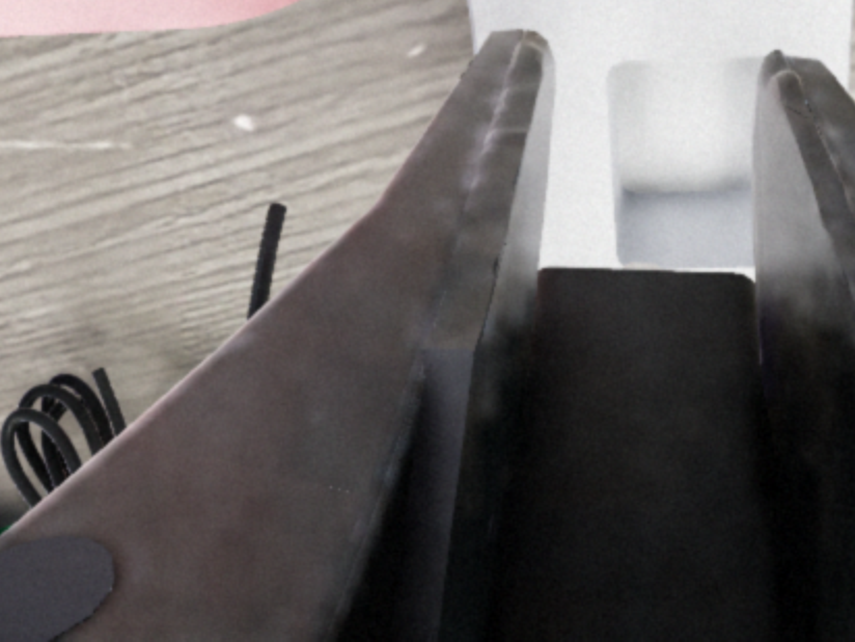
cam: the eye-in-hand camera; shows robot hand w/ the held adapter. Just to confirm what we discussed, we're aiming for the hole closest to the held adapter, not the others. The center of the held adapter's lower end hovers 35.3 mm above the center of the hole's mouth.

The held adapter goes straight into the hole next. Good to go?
No. Tilt the held adapter's rear end 2° farther from the camera, pivoting on its leading end. Roll it 4° counterclockwise, as seen from its rear end. Shift the held adapter 9.7 mm right. Then push it straight in.
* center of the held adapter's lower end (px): (641, 307)
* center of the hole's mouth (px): (706, 168)
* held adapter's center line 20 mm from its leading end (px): (638, 411)
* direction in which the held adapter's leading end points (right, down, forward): [0.03, -0.46, 0.89]
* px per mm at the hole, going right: 6.4
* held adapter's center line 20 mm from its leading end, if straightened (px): (639, 417)
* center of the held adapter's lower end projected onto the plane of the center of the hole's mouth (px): (643, 166)
